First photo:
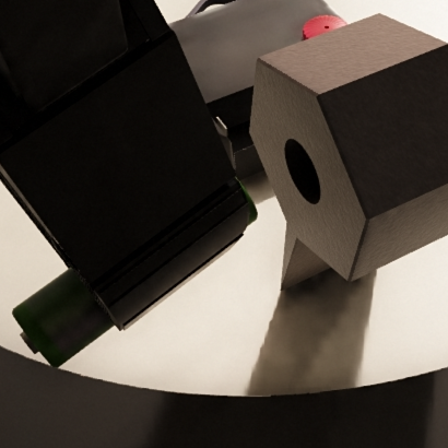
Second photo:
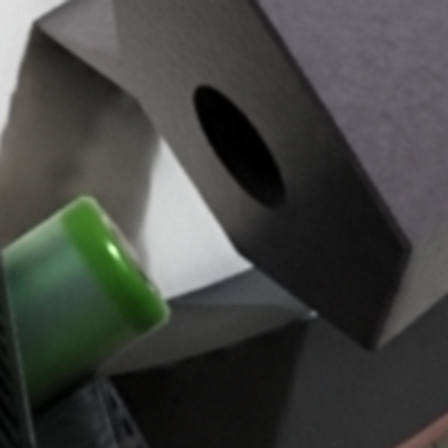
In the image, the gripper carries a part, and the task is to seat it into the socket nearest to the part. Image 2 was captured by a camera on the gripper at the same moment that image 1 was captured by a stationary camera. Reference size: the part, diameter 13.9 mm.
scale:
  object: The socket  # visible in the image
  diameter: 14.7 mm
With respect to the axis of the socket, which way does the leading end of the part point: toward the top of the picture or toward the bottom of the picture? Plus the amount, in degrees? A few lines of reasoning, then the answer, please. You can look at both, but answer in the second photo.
Leading end at (132, 253)
10 mm back along its center line: (44, 313)
If it were straight, that would be at (43, 313)
The difference has a component of 0.3 px toward the bottom of the picture
At about 10.85 px/mm, that's 0.3 / 10.85 = 0.0 mm
Its rear end leans asin(0.0 / 10) = 0° that way
Answer: 0°
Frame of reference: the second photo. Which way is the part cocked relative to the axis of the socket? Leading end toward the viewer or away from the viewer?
Toward
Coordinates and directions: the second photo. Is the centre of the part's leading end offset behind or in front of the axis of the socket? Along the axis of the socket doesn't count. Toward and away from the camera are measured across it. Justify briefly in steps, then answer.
The second photo: leading end at (132, 253), socket at (238, 148)
The first photo: leading end at (239, 189), socket at (302, 171)
Let g be the gap along the axis, d the offset away from the second photo's camera, and s the offset downward in the second photo
s ≈ 2.5 mm
In the second photo it looks 13.5 mm out along the axis: 0.95 g + 0.32 d = 13.5
In the first photo it looks -1.7 mm across the axis (down is positive): 0.9 d + 0.43 s = -1.7
Solving: g = 15.2 mm, d = -3.1 mm
Answer: In front
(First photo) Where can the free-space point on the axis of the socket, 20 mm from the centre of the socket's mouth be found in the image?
(217, 207)
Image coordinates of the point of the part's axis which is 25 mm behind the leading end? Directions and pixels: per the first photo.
(137, 264)
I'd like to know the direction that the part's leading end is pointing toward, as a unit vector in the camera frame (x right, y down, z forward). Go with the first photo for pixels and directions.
[0.77, -0.59, 0.25]
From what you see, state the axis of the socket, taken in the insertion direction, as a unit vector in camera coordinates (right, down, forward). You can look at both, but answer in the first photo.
[0.85, -0.38, 0.37]
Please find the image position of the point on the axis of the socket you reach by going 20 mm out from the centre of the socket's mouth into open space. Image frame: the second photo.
(72, 261)
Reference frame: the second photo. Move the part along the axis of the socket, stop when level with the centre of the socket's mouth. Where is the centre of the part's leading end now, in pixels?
(261, 163)
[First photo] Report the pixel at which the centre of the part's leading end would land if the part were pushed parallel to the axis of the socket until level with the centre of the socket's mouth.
(304, 161)
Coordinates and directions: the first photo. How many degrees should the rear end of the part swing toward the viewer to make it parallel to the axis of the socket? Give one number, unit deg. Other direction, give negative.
6
